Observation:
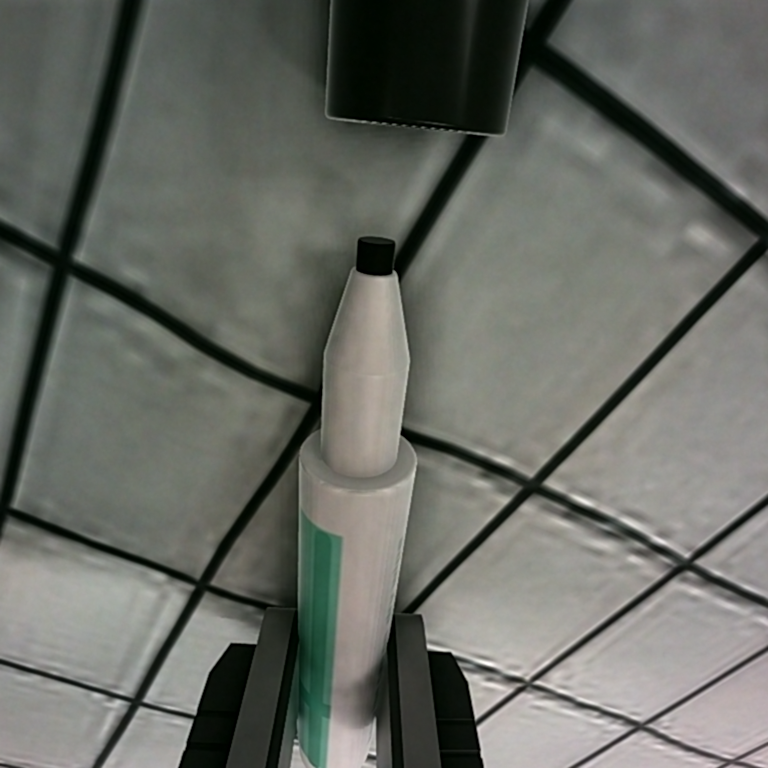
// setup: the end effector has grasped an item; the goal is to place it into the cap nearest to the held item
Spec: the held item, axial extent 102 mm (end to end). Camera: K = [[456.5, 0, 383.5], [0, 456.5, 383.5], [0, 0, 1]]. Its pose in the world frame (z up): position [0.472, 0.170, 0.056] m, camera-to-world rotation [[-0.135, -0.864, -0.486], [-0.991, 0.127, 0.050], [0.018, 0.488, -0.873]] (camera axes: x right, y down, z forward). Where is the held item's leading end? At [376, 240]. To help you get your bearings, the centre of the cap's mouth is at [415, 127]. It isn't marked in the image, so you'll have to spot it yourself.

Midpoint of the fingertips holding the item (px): [340, 679]
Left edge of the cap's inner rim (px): [357, 121]
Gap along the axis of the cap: 10.4 mm
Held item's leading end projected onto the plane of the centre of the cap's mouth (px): [386, 124]
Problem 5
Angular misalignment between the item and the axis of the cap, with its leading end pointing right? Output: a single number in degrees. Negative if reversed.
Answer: 0
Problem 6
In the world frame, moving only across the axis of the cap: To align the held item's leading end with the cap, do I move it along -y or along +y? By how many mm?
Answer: 2.5 mm -y
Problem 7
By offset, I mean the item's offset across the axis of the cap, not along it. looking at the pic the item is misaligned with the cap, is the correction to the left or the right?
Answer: to the right
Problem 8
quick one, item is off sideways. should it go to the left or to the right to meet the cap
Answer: to the right
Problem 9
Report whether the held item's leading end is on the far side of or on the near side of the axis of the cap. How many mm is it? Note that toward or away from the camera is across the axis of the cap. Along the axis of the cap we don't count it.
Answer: Can't tell exactly from this view: somewhere between 4.0 mm to the near side and 9.0 mm to the far side. A closer look or another angle would help.
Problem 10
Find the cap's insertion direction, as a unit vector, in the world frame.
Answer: [0.97, -0.22, 0.00]
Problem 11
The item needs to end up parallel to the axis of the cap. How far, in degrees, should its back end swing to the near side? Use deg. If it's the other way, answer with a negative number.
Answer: -1
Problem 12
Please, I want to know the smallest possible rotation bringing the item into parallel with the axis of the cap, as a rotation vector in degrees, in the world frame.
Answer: [0, -1, 0]
